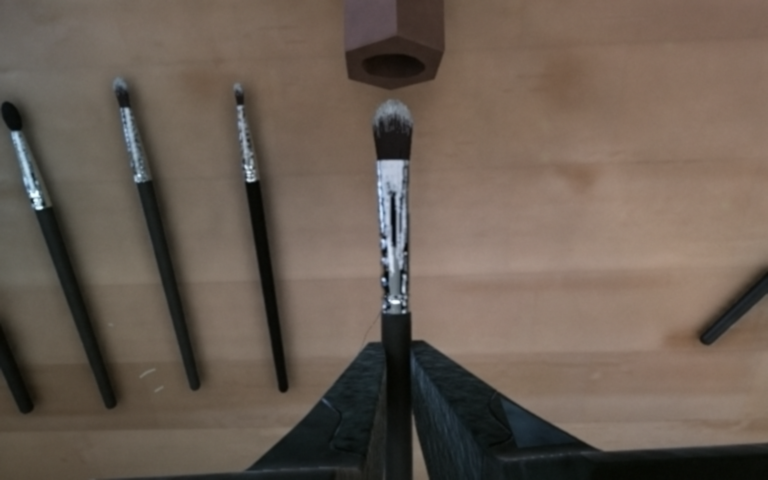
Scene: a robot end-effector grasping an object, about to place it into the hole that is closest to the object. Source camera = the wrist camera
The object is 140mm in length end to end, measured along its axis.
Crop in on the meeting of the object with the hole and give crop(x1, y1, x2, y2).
crop(270, 10, 510, 250)
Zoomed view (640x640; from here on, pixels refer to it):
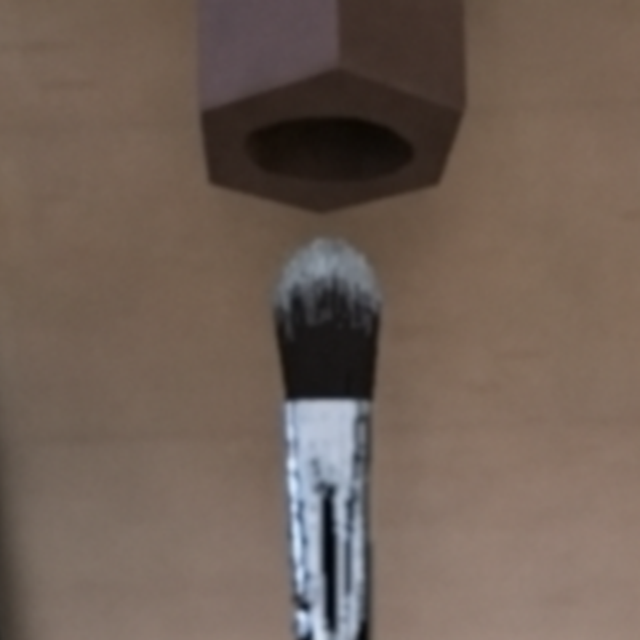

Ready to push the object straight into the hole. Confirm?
Not yet. Tilt the object's tail end 8° toward the viewer, pivoting on its leading end. Then guide it straight in.

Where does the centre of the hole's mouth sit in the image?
[328, 151]

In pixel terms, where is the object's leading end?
[324, 237]

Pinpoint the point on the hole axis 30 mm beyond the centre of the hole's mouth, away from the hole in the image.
[333, 469]

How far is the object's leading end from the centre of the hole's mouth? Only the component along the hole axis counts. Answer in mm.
8.3 mm

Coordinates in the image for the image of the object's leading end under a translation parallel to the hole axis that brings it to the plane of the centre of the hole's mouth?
[323, 151]
